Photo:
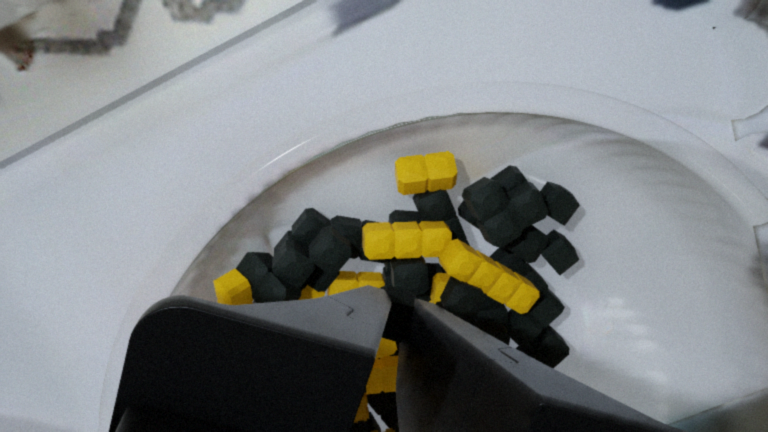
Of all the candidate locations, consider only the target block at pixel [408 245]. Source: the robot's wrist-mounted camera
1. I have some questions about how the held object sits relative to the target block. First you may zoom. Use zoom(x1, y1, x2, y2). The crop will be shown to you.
zoom(250, 110, 490, 350)
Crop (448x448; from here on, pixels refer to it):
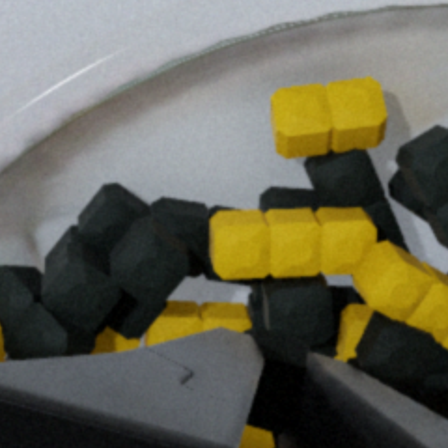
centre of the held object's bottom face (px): (268, 366)
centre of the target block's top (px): (295, 252)
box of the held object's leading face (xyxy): [220, 322, 317, 409]
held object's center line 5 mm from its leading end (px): (268, 388)
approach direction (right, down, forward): [-0.12, -0.33, 0.94]
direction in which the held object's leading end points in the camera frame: [0.02, -0.37, 0.93]
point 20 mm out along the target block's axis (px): (319, 313)
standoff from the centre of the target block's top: 34.6 mm
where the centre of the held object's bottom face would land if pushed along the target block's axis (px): (234, 253)

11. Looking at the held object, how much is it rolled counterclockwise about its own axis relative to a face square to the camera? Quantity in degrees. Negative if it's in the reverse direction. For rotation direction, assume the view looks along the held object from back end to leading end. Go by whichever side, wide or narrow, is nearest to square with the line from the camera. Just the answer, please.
-17

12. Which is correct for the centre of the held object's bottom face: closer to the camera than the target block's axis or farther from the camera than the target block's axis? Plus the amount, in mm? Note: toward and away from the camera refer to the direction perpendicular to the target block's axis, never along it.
closer, 2.7 mm

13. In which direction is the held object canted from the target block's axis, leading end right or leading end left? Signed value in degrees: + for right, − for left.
+8

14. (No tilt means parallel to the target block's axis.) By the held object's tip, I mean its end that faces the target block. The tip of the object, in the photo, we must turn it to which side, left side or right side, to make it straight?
left
